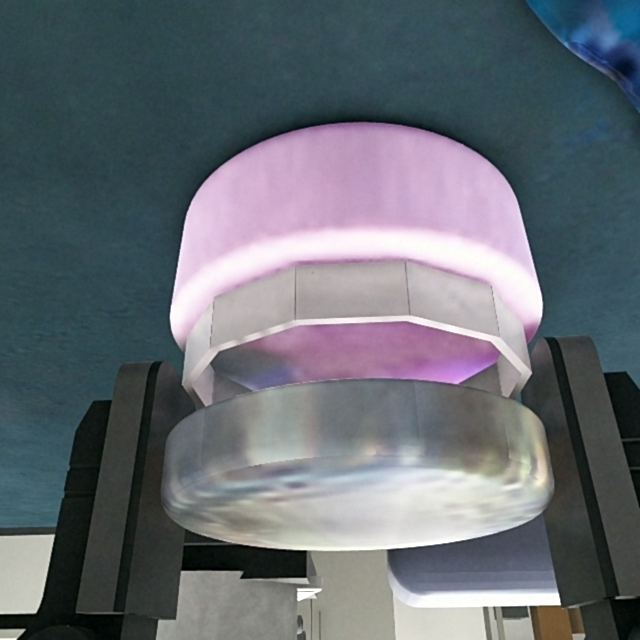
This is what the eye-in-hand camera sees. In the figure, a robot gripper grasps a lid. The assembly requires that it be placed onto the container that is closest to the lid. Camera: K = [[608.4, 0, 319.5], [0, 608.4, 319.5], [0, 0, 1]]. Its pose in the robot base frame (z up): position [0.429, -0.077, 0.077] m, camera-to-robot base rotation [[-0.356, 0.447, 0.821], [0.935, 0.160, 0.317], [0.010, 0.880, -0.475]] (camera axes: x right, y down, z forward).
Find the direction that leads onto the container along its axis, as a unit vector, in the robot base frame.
[0.00, 0.00, -1.00]

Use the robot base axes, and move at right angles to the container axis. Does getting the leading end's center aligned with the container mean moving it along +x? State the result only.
No

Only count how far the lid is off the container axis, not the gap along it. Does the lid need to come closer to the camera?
Yes.

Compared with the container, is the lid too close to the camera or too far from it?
Too far

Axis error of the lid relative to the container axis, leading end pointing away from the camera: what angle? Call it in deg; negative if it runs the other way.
1

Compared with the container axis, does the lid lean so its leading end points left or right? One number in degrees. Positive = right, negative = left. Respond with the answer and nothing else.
-1

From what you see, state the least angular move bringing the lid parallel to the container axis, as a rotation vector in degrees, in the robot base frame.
[0, 1, 0]
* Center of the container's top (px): [355, 396]
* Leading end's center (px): [354, 452]
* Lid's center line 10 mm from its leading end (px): [357, 514]
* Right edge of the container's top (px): [525, 390]
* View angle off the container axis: 69°
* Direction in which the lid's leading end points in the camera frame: [-0.02, -0.87, 0.49]
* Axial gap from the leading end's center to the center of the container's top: 7 mm
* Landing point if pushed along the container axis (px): [352, 409]
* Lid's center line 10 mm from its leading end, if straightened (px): [356, 515]
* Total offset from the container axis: 6 mm
